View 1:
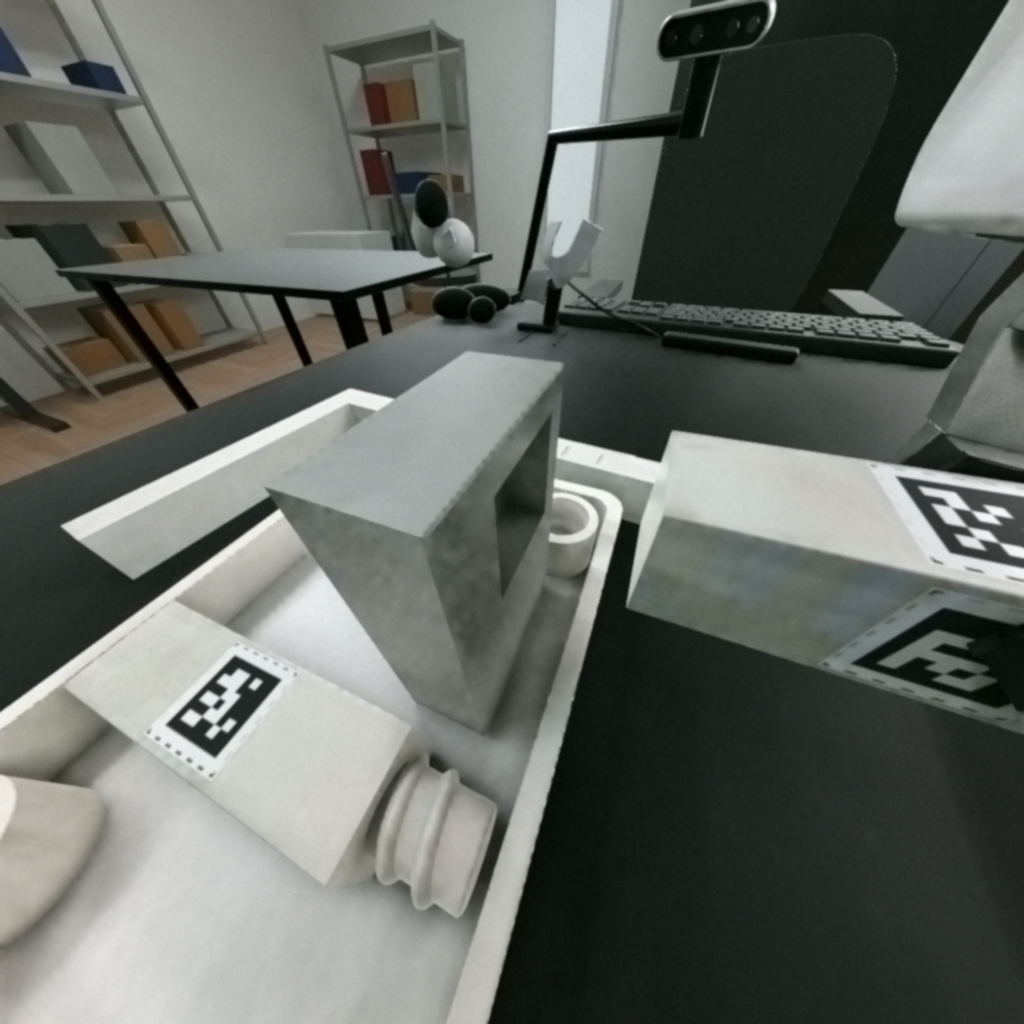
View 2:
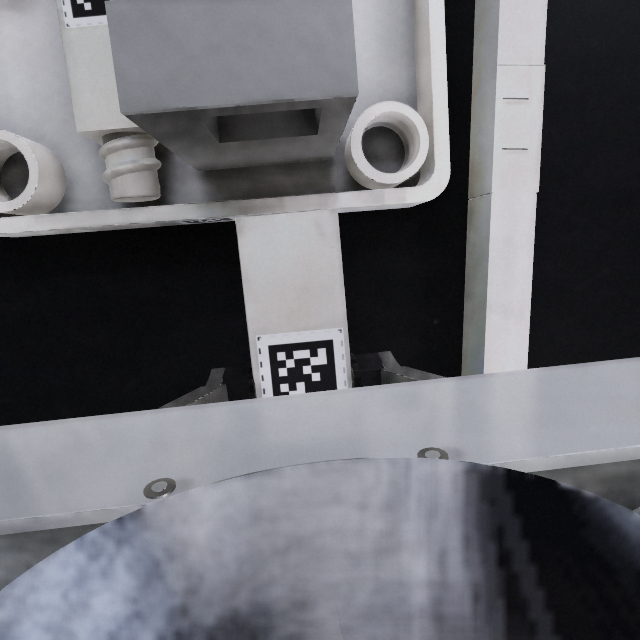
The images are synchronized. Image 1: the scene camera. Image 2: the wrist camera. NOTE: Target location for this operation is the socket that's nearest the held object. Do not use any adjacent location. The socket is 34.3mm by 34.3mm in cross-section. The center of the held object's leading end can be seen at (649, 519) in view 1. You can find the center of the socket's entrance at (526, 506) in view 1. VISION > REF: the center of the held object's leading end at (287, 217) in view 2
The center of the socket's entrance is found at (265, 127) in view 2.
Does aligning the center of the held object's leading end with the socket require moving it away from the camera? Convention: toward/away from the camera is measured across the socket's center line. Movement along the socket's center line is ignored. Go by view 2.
Yes
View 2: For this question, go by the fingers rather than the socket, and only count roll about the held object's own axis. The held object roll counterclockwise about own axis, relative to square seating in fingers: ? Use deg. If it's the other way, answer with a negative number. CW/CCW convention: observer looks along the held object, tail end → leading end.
1
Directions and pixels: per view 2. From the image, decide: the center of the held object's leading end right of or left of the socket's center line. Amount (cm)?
Right, 0.4 cm
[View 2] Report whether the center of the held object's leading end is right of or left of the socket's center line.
Right
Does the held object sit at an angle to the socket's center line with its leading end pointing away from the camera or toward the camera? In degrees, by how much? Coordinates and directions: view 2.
Away, 1°
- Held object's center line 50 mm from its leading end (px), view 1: (935, 586)
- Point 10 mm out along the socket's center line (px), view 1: (565, 516)
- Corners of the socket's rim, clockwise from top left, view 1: (551, 412), (544, 512), (501, 600), (494, 496)
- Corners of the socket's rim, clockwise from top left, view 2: (200, 117), (322, 107), (317, 134), (219, 143)
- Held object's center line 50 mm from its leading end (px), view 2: (302, 369)
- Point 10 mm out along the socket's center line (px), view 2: (268, 160)
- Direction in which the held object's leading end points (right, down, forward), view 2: [-0.09, -0.99, -0.13]
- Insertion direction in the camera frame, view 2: [-0.09, -0.98, -0.15]
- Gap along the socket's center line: 2.8 cm
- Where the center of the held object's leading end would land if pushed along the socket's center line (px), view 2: (278, 124)
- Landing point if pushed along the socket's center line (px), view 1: (532, 490)
